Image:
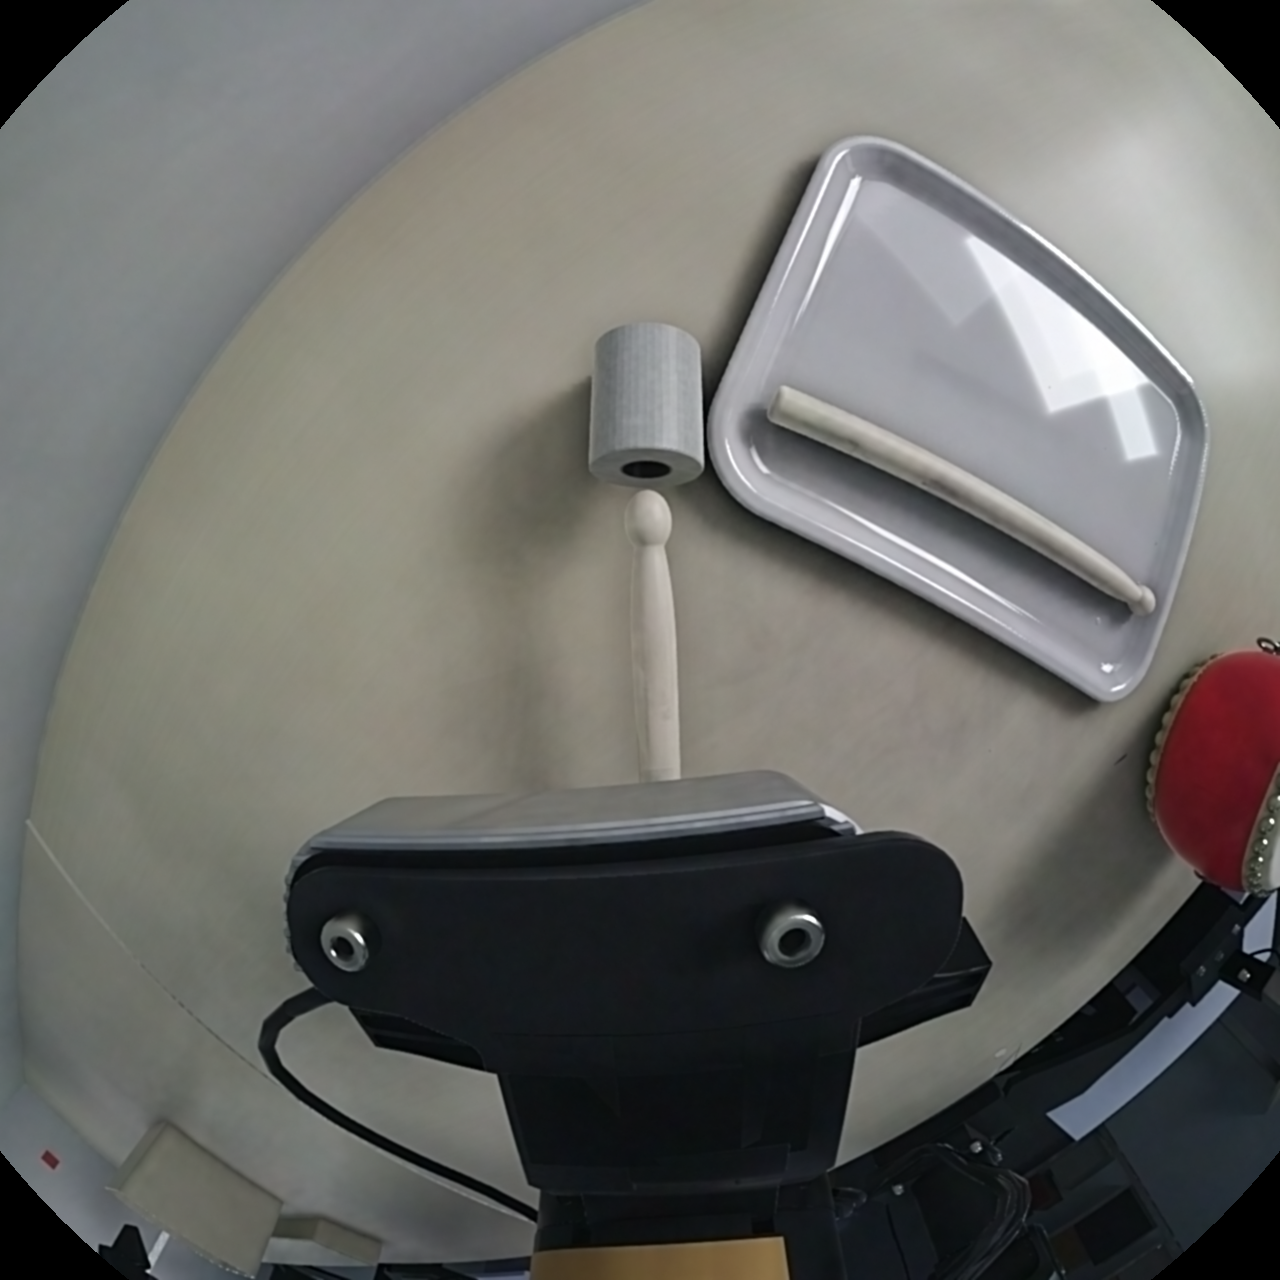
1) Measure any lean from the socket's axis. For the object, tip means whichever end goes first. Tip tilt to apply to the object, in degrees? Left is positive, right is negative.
-3°
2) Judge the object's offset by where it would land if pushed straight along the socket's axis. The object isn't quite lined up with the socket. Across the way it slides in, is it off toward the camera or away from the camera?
toward
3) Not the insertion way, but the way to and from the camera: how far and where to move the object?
2.8 mm farther from the camera
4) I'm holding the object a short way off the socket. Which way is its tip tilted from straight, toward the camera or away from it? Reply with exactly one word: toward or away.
toward
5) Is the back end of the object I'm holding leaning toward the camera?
No.
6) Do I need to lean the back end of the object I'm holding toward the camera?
Yes.
